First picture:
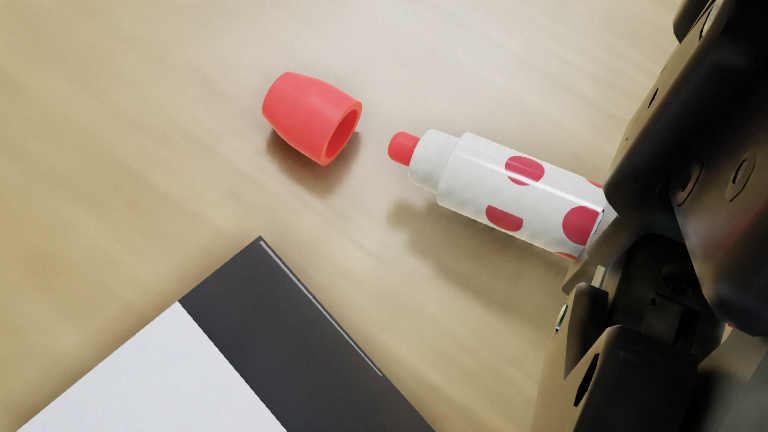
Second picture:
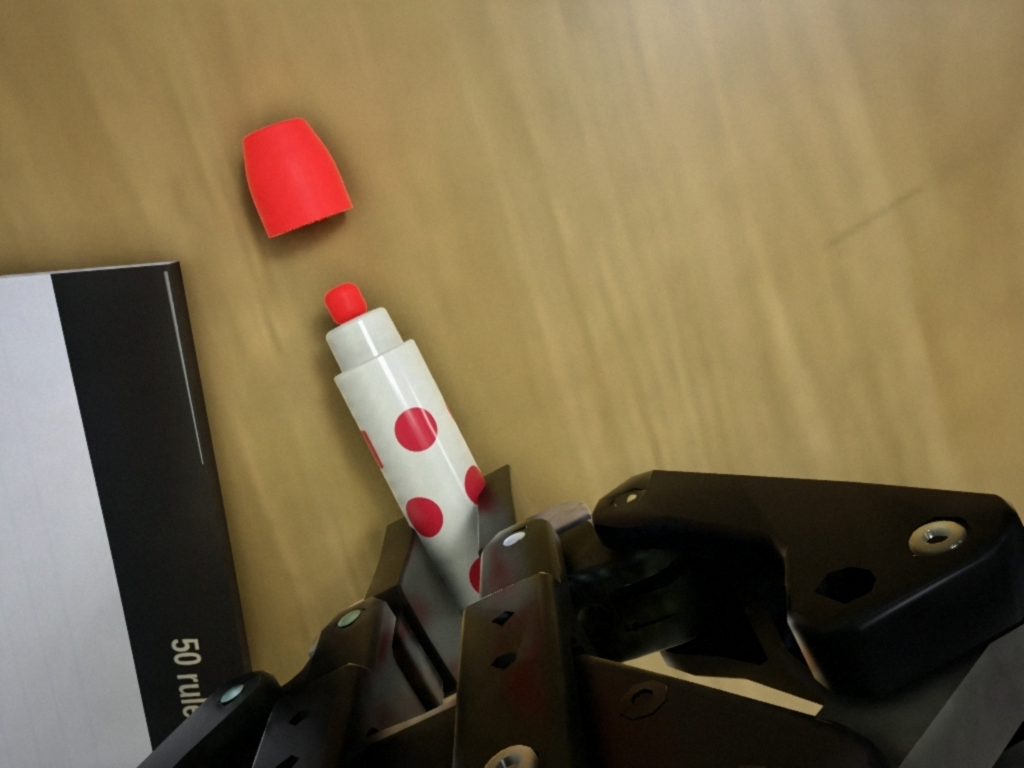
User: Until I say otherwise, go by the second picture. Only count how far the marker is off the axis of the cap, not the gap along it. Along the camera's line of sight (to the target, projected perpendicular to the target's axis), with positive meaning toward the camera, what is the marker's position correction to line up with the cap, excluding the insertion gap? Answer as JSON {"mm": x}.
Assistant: {"mm": -8.5}
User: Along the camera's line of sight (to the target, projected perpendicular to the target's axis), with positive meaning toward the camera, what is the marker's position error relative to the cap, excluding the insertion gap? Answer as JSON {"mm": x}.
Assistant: {"mm": 8.5}
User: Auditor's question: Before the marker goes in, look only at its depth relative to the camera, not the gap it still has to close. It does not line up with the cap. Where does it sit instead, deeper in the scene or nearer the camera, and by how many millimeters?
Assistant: Nearer the camera, 8.5 mm
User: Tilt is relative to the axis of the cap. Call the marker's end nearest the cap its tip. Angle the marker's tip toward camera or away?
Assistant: toward
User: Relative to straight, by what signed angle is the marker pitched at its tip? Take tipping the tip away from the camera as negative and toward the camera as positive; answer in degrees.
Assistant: -9°
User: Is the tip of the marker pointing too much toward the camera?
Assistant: No
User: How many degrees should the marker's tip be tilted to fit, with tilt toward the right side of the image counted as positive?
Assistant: 5°
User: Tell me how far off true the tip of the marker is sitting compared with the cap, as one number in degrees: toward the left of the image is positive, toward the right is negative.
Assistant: 5°
